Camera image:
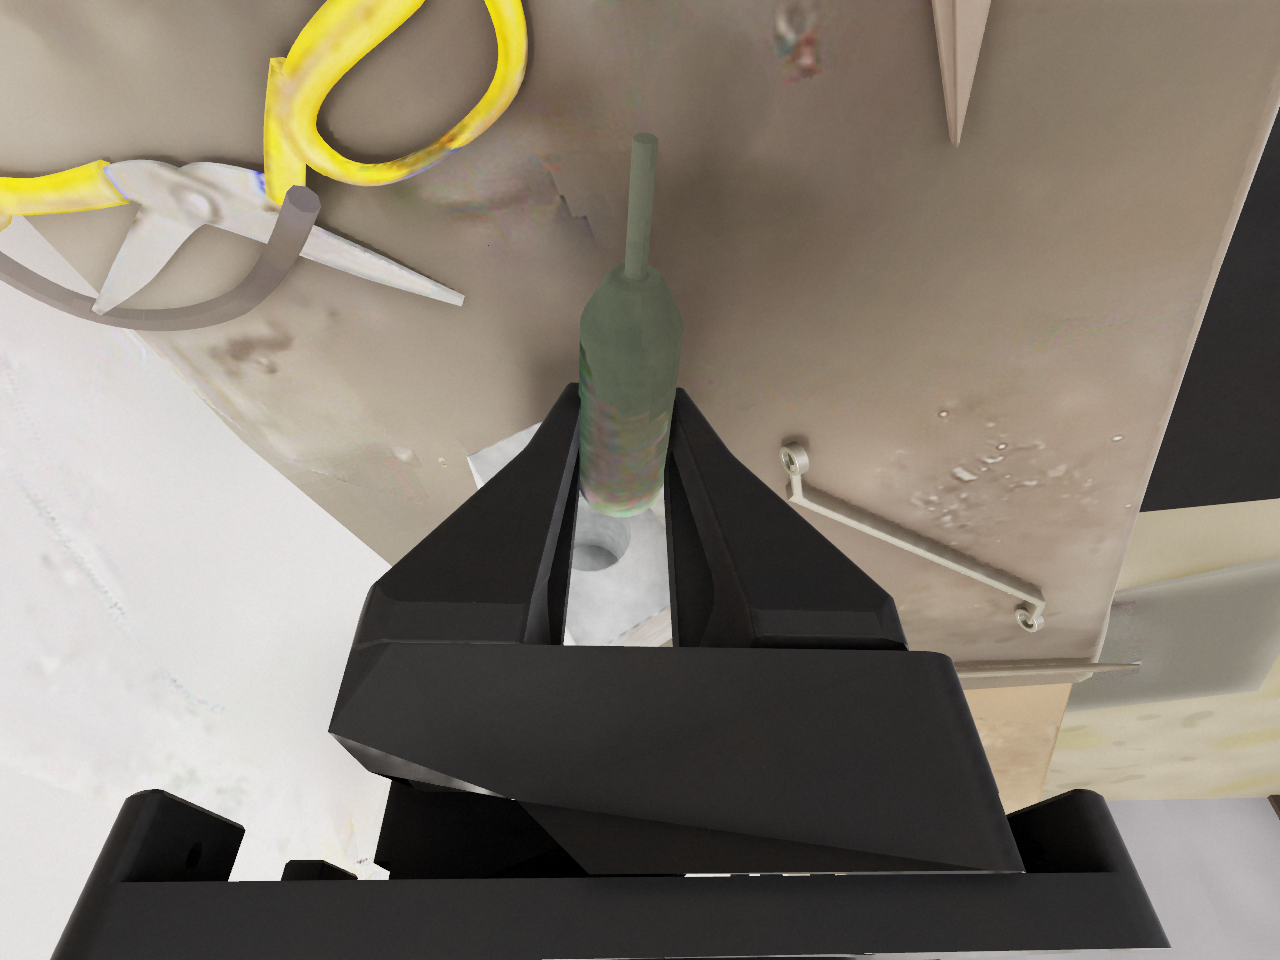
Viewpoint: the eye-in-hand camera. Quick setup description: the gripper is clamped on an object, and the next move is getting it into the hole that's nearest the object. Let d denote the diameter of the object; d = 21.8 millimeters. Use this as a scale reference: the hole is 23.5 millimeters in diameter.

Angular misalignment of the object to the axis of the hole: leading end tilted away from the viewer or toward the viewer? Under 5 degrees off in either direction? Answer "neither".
toward
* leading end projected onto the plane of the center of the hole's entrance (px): [615, 526]

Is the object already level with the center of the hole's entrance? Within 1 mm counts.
no
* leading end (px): [620, 486]

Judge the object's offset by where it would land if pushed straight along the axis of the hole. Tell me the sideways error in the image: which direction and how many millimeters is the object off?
Right, 7 mm

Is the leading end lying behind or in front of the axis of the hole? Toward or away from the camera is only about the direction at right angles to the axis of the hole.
behind

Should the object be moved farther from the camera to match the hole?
No
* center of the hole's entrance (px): [590, 532]
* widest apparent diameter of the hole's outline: 82 px
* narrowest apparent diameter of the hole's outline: 76 px
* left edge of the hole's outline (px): [548, 530]
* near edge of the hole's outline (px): [587, 571]
